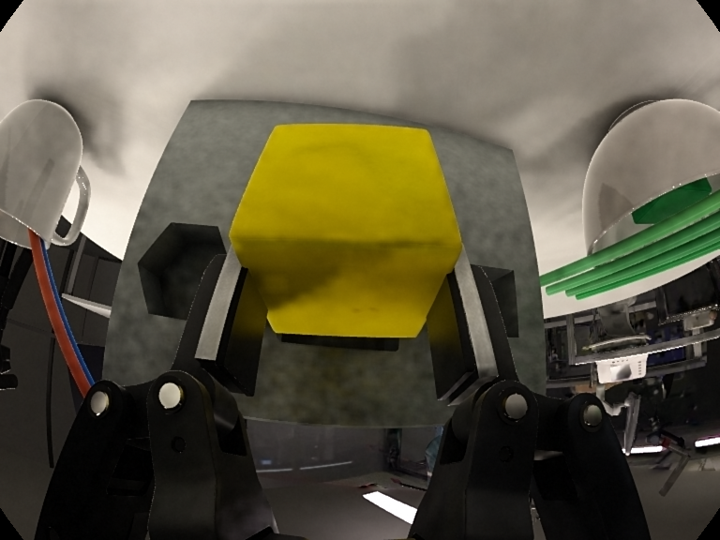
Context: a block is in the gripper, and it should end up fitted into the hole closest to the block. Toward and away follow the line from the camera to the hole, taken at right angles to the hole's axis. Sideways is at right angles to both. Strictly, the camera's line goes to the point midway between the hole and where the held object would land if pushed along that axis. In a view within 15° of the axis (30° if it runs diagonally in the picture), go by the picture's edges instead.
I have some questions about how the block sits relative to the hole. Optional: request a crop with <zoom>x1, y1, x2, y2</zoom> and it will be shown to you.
<zoom>200, 150, 540, 490</zoom>
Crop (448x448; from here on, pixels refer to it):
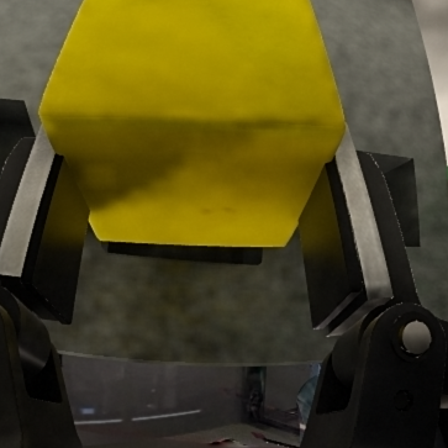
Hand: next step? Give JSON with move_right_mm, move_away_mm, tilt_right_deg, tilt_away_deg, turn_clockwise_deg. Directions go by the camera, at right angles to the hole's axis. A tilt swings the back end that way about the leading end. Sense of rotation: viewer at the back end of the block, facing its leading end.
{"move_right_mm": 0.3, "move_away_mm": -0.1, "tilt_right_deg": 13, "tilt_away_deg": -12, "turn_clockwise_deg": 1}
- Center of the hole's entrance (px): (188, 180)
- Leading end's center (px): (193, 166)
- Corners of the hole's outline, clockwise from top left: (120, 100), (264, 118), (261, 265), (99, 252)
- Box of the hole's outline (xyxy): [99, 100, 264, 265]
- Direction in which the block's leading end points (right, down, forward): [-0.04, 0.57, 0.82]
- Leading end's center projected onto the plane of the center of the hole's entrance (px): (187, 180)
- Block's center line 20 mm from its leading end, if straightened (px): (204, 142)
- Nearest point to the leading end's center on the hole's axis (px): (194, 167)
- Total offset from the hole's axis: 0.3 mm
